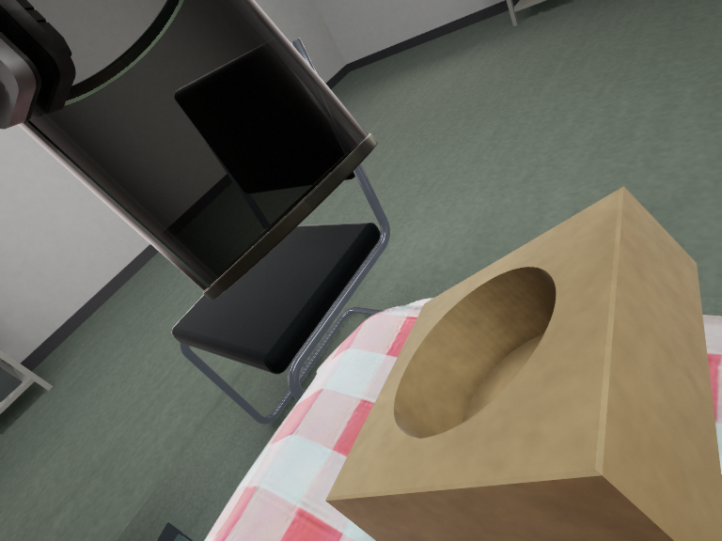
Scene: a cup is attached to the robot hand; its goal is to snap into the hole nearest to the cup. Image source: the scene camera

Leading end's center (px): (294, 220)
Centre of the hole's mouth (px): (465, 345)
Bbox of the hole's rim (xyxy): [393, 267, 555, 438]
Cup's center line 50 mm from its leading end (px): (194, 116)
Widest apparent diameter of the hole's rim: 215 px
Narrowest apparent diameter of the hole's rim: 93 px
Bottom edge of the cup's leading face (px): (212, 297)
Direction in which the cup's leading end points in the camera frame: [0.67, 0.71, 0.22]
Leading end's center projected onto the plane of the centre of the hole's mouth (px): (454, 363)
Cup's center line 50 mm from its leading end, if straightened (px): (189, 126)
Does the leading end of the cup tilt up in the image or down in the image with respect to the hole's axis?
Down
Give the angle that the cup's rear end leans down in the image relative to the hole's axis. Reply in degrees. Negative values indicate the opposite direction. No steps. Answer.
-4
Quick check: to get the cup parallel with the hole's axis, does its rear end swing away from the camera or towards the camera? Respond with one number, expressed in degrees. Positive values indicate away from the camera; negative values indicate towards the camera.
5
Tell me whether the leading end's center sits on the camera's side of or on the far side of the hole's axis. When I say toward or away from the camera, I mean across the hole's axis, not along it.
Camera's side
